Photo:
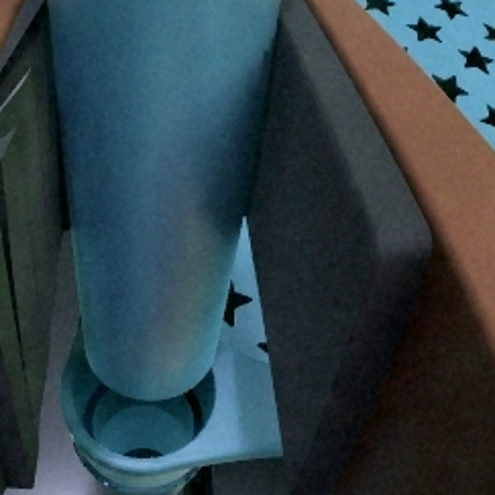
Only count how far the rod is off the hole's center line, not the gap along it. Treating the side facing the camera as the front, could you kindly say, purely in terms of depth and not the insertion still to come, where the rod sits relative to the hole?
Behind it

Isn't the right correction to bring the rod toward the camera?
Yes

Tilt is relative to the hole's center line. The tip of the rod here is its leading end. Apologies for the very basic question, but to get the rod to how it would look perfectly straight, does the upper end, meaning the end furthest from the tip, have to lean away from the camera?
No

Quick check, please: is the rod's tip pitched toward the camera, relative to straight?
Yes

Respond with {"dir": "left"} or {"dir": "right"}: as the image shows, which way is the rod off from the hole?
{"dir": "right"}
